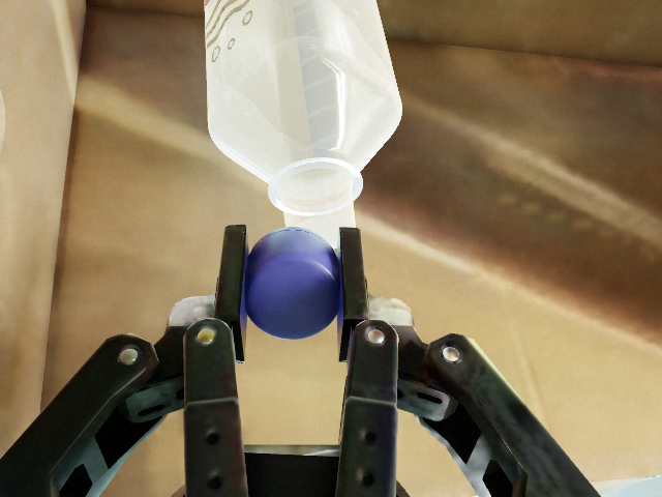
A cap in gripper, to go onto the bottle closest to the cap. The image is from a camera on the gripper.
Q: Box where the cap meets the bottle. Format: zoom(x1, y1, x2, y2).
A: zoom(210, 170, 410, 370)
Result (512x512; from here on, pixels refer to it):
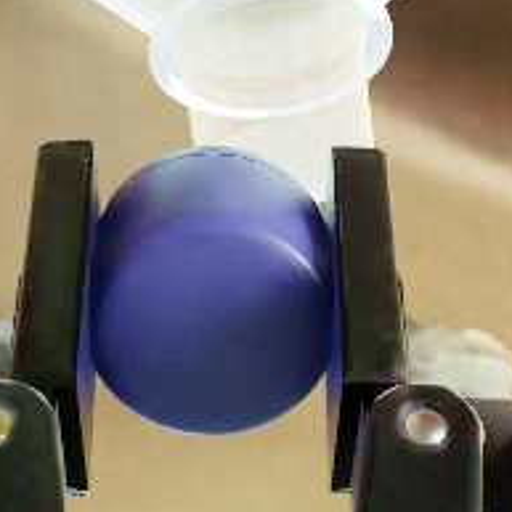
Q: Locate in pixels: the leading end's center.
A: [212, 250]
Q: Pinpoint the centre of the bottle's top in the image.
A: [287, 166]
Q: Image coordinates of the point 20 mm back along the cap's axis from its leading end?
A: [211, 326]
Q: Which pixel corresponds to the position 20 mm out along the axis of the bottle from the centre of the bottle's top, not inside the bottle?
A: [307, 304]
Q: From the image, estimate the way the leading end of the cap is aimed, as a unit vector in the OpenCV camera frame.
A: [-0.06, -0.40, 0.92]
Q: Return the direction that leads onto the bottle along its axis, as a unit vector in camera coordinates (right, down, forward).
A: [-0.13, -0.87, 0.48]
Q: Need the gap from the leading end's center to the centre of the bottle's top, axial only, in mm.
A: 11.2 mm
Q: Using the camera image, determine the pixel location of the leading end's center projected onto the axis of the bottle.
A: [298, 242]
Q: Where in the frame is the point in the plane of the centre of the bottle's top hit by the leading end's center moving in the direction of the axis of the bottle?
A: [204, 173]
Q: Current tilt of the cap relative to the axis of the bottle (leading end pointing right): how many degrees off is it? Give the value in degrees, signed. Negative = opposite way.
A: 2
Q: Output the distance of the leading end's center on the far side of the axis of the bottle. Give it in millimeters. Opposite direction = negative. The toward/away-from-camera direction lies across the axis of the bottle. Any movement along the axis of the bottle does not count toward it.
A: -0.7
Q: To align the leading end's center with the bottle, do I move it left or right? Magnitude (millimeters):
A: Right, 10.8 mm
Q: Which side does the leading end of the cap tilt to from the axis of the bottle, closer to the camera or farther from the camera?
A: Farther
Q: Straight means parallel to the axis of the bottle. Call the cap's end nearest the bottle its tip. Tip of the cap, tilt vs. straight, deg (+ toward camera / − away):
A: -37°
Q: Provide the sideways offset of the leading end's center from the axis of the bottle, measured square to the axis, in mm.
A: 10.9 mm
